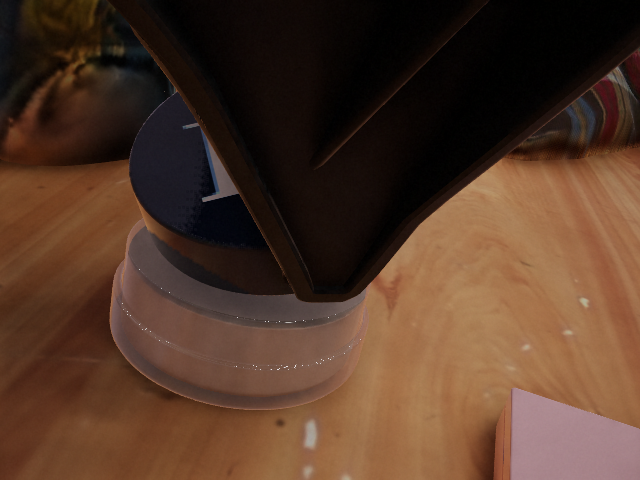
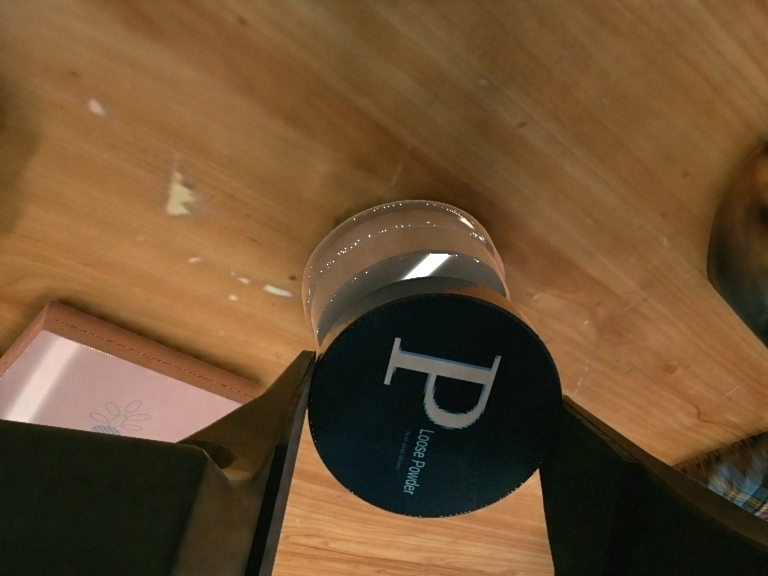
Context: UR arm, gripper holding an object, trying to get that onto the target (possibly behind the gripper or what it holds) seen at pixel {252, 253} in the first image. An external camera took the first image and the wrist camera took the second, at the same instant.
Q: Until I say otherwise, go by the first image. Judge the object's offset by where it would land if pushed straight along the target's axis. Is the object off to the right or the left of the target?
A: It's off to the right.
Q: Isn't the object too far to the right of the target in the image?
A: Yes
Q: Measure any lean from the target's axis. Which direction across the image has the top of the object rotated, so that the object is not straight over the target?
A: Left
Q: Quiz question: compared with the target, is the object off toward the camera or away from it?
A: Away from it
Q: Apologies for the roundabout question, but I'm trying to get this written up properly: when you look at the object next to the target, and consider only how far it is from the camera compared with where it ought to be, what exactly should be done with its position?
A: Move it closer to the camera
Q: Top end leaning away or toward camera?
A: toward
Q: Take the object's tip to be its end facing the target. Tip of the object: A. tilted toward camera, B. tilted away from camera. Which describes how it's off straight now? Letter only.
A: B
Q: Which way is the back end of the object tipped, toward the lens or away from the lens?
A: Toward the lens
